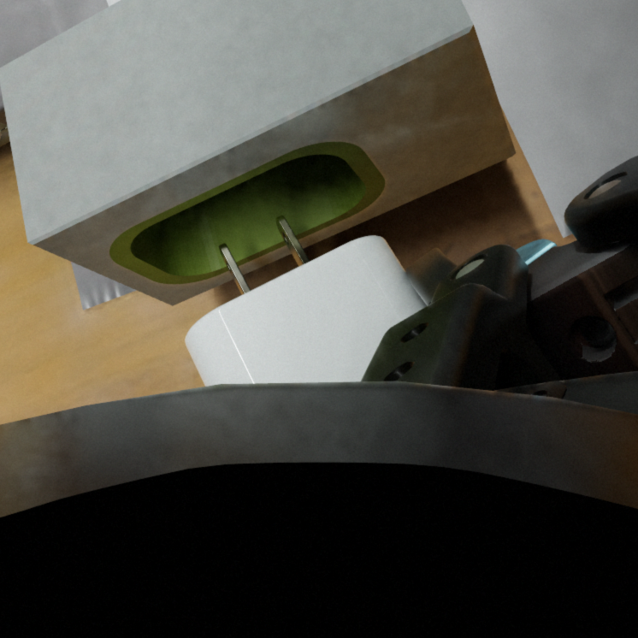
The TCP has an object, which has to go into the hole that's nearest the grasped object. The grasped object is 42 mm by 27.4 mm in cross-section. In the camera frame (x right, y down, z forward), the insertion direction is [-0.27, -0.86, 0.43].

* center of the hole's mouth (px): (250, 220)
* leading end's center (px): (250, 233)
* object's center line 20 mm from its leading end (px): (297, 317)
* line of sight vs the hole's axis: 65.0°
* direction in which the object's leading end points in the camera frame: [-0.44, -0.78, 0.44]
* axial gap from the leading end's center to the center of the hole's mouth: 3 mm
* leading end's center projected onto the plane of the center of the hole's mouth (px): (247, 221)
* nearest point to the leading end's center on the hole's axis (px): (253, 232)

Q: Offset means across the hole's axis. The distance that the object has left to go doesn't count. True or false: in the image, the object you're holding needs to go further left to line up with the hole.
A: False

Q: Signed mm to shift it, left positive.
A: -1 mm

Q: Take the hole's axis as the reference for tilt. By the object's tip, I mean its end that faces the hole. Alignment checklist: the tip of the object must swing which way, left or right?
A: right

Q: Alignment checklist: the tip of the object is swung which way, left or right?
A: left

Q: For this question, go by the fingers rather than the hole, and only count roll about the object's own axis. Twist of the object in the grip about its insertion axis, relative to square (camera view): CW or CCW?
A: CW

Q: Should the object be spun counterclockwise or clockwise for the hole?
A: Counterclockwise

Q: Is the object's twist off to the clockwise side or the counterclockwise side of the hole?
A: clockwise

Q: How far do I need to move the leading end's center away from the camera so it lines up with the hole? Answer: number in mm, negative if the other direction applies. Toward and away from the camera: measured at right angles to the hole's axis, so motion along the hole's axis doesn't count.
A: 0

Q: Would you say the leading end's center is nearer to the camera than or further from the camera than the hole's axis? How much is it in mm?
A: 0 mm

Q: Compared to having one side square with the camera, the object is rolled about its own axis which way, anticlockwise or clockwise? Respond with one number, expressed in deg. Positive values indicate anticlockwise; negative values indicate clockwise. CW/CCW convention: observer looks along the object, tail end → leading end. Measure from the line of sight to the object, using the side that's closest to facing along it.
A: -6.8
